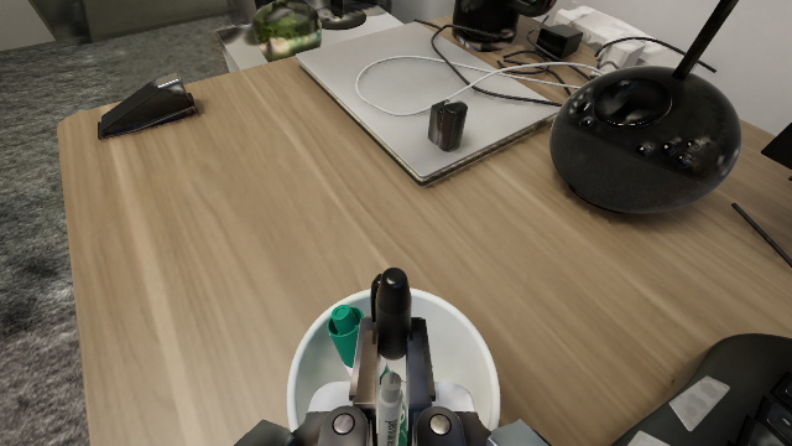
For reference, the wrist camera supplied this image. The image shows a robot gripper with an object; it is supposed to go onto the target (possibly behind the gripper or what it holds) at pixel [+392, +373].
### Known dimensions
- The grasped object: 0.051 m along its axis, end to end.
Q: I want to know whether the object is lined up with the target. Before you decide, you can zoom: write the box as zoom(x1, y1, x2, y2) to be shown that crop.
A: zoom(330, 300, 460, 430)
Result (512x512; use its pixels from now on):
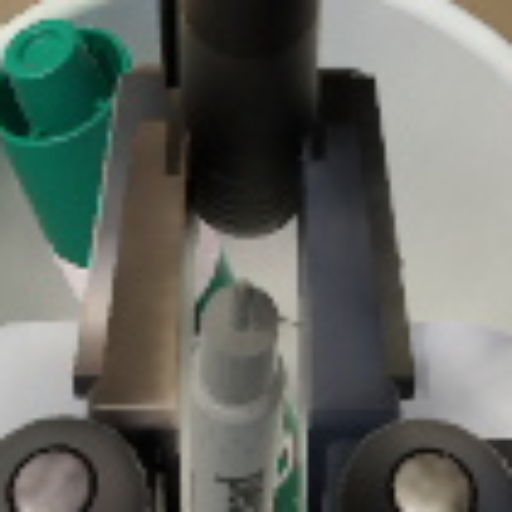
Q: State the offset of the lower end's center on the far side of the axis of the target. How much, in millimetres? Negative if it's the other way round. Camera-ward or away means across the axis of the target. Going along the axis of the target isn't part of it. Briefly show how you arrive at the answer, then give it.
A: Lower end at (247, 174), target at (242, 288)
Gap along the axis ≈ 25.9 mm
Pushed straight on, it lands at (242, 259)
Its miss has a component of 29.6 px away from the camera
Scale that way ≈ 9.35 px/mm
Offset = 29.6 / 9.35 = 3.2 mm
Answer: 3.2
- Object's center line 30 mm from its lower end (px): (248, 36)
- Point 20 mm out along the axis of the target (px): (245, 227)
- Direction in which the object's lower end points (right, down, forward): [-0.01, 0.63, 0.77]
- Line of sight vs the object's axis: 21°
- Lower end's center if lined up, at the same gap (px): (246, 207)
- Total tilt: 1°
